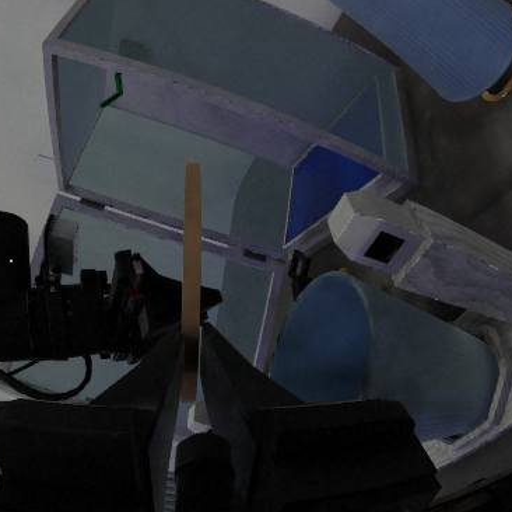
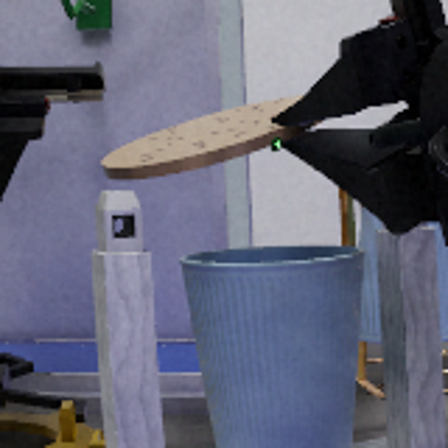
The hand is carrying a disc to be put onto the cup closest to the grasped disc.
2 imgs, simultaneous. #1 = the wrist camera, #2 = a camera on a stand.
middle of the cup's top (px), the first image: x=310, y=363
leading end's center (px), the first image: x=195, y=281
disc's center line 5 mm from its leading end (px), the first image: x=184, y=281
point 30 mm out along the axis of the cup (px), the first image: x=246, y=349
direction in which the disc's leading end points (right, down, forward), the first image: [1.00, 0.03, 0.06]
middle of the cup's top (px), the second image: x=272, y=253
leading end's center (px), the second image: x=218, y=141
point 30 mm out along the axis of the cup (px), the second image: x=268, y=186
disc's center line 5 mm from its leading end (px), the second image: x=215, y=131
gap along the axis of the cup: 0.0516 m
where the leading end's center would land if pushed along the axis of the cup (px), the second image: x=223, y=249
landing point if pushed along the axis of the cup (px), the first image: x=292, y=308

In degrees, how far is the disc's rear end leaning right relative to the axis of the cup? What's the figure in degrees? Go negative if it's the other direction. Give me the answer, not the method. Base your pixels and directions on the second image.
-13

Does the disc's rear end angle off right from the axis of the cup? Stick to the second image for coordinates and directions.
no

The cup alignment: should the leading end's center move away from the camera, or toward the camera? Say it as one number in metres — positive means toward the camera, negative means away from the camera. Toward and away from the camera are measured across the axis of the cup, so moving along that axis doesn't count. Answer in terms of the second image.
0.0321

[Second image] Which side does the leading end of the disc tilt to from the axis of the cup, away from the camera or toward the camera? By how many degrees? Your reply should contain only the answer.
away, 11 deg

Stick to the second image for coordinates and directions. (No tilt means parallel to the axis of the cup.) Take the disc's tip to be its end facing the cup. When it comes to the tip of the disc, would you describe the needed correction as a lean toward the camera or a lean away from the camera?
Toward
